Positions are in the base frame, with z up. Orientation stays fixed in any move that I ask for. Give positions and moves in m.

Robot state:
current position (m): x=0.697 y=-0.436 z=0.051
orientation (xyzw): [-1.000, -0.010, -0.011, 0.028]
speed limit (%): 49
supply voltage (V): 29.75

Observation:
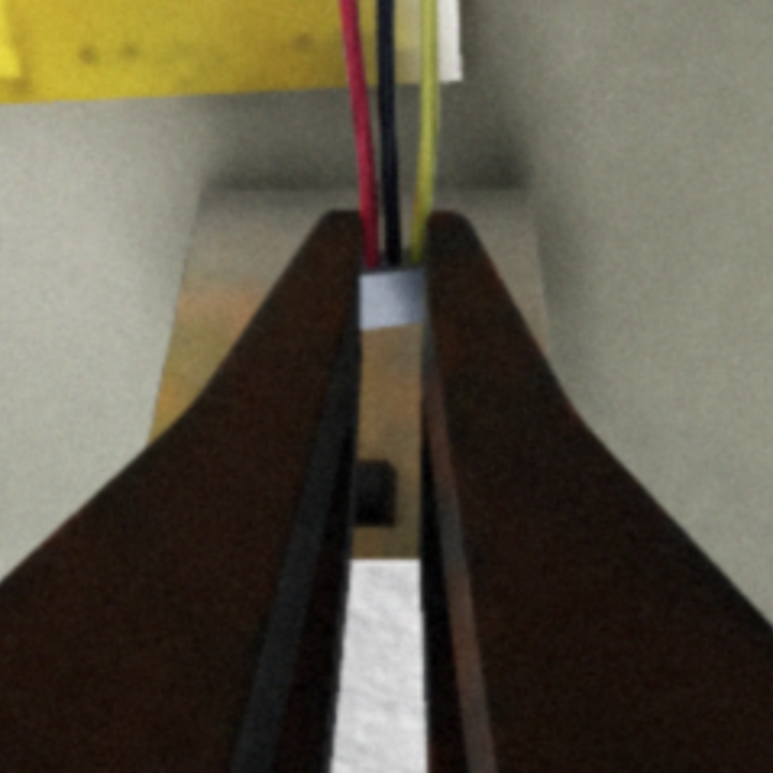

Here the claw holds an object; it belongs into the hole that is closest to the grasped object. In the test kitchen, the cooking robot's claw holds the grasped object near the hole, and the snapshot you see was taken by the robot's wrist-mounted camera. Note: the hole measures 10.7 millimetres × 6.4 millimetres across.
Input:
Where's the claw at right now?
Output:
x=0.697 y=-0.436 z=0.051
